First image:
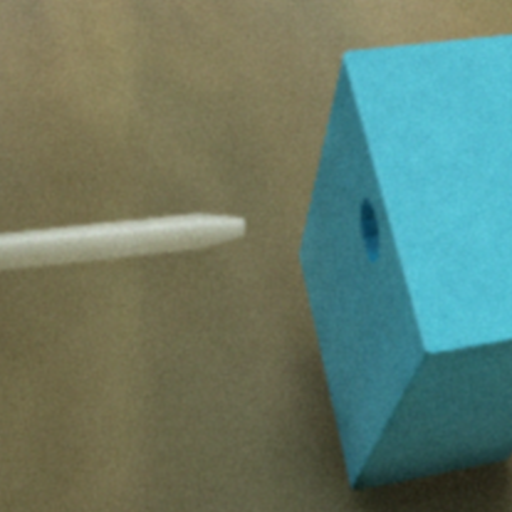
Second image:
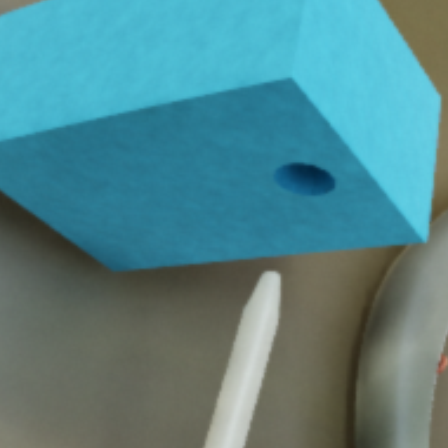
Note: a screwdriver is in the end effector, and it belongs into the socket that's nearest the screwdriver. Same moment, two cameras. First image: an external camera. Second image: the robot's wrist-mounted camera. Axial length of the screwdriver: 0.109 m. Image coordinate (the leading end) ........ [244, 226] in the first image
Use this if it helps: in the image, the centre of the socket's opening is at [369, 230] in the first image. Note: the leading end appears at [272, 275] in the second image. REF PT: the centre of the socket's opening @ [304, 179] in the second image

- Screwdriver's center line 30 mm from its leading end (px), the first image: [16, 250]
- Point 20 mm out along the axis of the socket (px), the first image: [226, 251]
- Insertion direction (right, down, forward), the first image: [0.96, -0.11, 0.24]
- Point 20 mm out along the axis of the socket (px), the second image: [282, 306]
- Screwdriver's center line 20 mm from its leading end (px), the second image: [233, 412]
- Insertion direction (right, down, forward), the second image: [0.19, -0.91, 0.37]
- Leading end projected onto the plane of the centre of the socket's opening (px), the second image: [291, 168]
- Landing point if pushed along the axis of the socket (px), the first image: [363, 209]

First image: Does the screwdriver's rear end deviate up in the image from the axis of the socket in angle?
Yes

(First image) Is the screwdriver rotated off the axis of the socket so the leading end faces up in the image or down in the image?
Down

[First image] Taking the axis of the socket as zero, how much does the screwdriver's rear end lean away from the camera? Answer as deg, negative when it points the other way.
5

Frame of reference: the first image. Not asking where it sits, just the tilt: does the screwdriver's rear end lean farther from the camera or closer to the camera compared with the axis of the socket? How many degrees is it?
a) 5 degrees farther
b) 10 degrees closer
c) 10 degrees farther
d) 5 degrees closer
a

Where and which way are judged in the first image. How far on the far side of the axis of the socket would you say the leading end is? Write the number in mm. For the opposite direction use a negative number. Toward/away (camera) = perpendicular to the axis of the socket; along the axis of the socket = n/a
2

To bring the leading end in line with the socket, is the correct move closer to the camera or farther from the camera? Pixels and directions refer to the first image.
Closer

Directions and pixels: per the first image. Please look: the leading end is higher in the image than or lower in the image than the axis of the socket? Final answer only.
Higher

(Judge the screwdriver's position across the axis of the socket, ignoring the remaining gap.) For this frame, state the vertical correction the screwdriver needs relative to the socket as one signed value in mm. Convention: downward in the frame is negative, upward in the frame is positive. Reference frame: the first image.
-3 mm
